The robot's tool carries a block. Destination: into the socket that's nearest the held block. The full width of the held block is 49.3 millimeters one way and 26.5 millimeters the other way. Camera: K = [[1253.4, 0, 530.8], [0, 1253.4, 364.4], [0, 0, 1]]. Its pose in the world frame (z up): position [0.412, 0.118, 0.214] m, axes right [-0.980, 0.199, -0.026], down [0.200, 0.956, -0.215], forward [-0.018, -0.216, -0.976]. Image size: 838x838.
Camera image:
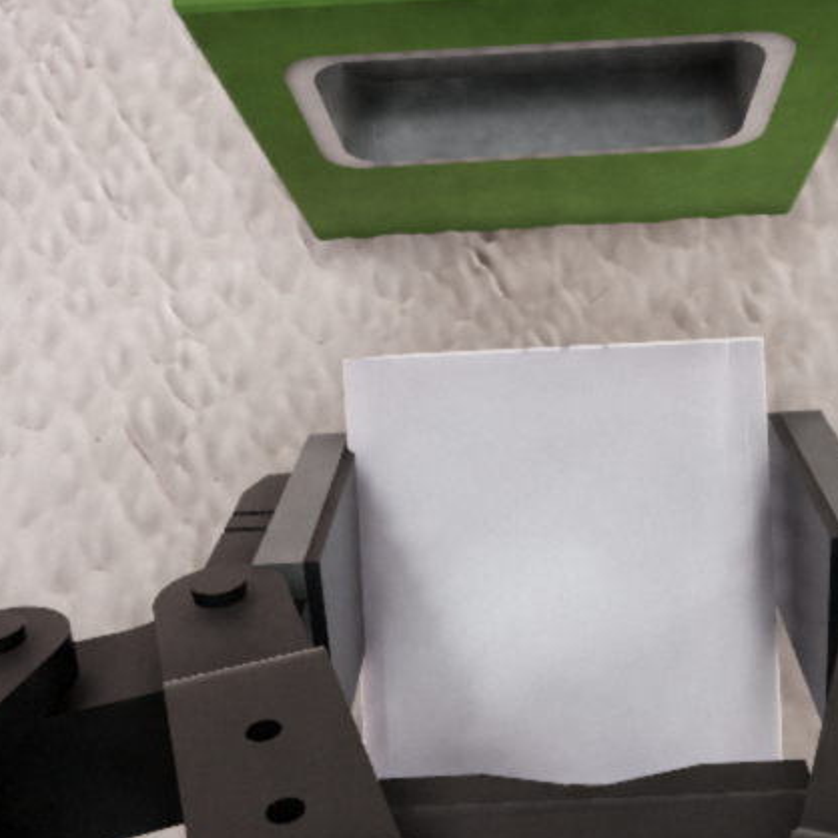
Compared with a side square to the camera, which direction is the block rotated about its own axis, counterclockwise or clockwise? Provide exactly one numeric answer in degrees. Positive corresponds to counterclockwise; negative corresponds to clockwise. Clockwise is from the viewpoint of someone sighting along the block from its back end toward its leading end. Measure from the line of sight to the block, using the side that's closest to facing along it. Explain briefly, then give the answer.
Across its leading end, its midline runs from [368, 357] to [762, 338]
Square to the camera, that would run from [360, 358] to [760, 337]
So it's rolled about 10° counterclockwise
Final answer: +10

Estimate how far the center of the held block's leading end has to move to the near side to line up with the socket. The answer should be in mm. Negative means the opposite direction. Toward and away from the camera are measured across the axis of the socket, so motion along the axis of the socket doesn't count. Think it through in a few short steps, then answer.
Leading end at [559, 348], socket at [541, 106]
Gap along the axis ≈ 30.1 mm
Pushed straight in, it lands at [547, 120]
Its miss has a component of 13.4 px to the far side
Scale that way ≈ 3.25 px/mm
Offset = 13.4 / 3.25 = 4.1 mm
Final answer: +4.1

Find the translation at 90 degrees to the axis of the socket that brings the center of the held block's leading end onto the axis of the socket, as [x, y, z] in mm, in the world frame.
[0.7, -0.1, 4.1]

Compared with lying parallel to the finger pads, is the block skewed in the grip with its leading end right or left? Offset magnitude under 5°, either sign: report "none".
none

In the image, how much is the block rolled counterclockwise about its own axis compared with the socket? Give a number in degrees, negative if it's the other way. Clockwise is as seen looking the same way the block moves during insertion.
+10

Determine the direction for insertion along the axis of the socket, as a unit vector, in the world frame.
[-0.15, -0.99, 0.00]

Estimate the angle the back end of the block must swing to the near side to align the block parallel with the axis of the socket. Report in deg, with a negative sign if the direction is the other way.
+14

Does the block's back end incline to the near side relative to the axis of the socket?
No

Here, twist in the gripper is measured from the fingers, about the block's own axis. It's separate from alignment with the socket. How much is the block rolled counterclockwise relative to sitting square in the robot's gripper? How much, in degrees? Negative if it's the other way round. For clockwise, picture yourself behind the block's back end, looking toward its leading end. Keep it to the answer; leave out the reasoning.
+10

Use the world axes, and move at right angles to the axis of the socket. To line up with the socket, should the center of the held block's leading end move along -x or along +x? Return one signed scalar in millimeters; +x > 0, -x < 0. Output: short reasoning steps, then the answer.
Move right ≈ -0.6 mm, along [-0.99, 0.15, 0.01]
Move to the far side ≈ -4.1 mm, along [-0.01, 0.00, -1.00]
x: -0.6 × -0.99 + -4.1 × -0.01 = 0.6 mm
Final answer: +0.6

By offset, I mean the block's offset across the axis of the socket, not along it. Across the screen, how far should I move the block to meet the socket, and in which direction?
0.6 mm to the left

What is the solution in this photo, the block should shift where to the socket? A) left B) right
A

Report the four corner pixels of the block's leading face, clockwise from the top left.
[332, 360], [398, 354], [763, 336], [761, 339]

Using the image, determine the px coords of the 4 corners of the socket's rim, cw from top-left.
[305, 64], [773, 38], [737, 142], [350, 163]

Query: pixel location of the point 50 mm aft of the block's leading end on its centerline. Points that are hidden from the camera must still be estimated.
[579, 750]

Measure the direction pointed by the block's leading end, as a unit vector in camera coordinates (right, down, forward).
[-0.05, -1.00, -0.03]

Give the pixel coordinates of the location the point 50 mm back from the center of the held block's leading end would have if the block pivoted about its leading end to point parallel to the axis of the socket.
[582, 772]

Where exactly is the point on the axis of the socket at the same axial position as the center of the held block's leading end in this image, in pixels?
[553, 340]
